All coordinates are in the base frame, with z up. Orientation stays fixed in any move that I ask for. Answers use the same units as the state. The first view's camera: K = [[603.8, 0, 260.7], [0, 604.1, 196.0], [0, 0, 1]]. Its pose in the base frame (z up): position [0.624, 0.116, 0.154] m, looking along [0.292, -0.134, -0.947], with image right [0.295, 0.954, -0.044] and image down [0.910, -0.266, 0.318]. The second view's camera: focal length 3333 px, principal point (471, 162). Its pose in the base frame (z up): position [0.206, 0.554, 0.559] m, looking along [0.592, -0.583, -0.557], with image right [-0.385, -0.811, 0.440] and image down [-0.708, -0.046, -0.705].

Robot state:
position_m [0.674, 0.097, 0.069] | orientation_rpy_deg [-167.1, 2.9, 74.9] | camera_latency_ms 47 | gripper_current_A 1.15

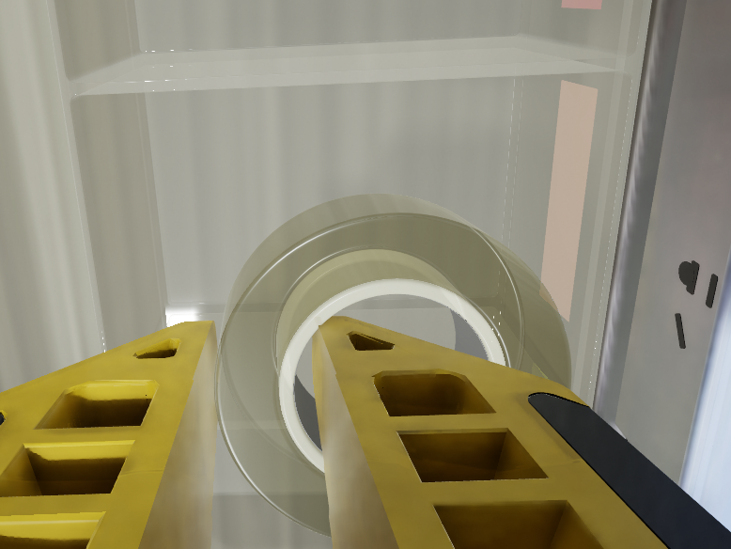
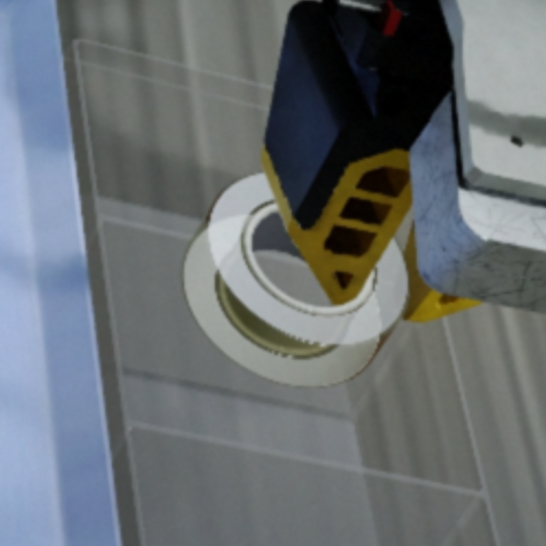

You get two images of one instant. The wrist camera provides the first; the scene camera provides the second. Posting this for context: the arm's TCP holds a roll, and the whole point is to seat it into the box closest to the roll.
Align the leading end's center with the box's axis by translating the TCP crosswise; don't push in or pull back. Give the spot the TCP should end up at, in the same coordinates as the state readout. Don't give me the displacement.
[0.662, 0.096, 0.069]
